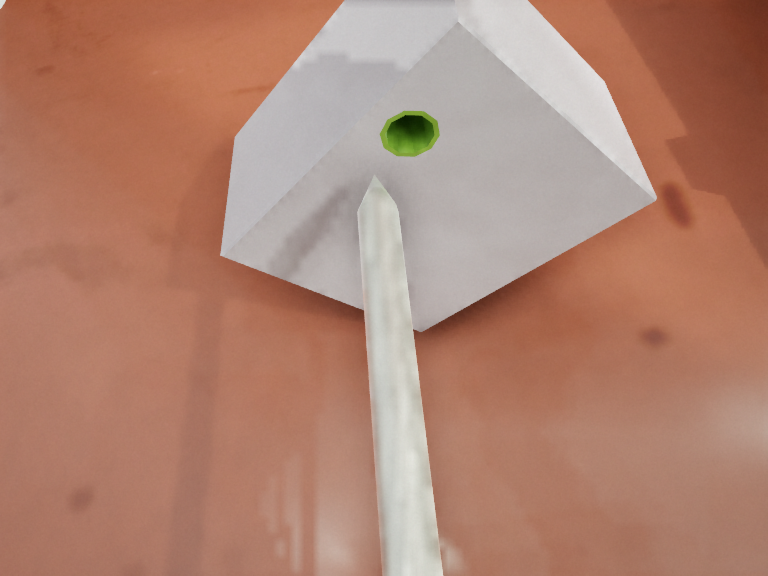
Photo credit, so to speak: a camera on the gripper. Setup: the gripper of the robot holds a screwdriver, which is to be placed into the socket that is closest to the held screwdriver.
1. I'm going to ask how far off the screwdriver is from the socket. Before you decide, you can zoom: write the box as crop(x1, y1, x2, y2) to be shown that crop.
crop(220, 80, 490, 350)
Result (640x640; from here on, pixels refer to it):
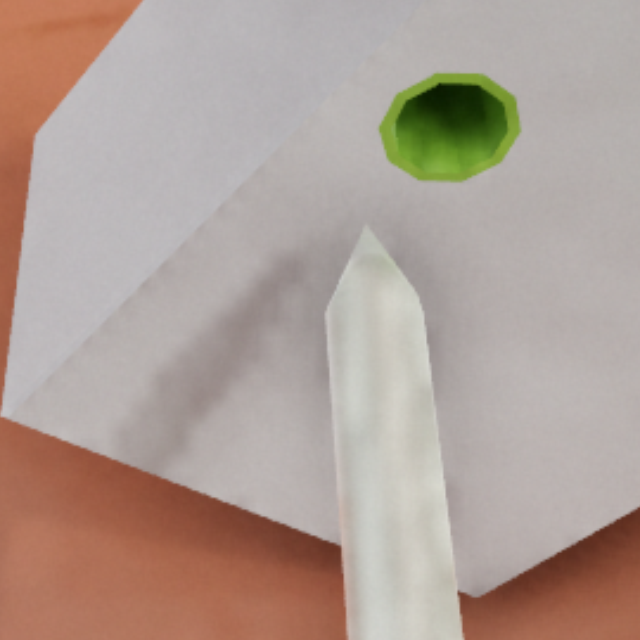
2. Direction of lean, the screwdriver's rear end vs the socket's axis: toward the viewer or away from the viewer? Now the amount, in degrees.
0°
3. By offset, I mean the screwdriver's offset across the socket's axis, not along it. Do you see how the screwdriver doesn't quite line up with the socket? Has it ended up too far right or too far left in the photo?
It's ended up too far left.
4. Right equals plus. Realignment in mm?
4.8 mm
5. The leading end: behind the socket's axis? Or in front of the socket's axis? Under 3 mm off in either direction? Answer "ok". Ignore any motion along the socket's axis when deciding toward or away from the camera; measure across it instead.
ok
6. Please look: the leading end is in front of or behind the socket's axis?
behind
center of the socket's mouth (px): (450, 129)
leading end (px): (366, 223)
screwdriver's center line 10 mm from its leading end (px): (380, 378)
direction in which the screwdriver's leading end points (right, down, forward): [-0.08, -0.84, 0.54]
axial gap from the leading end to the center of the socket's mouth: 4.2 mm
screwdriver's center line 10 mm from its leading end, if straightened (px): (377, 377)
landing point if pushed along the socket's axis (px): (361, 165)
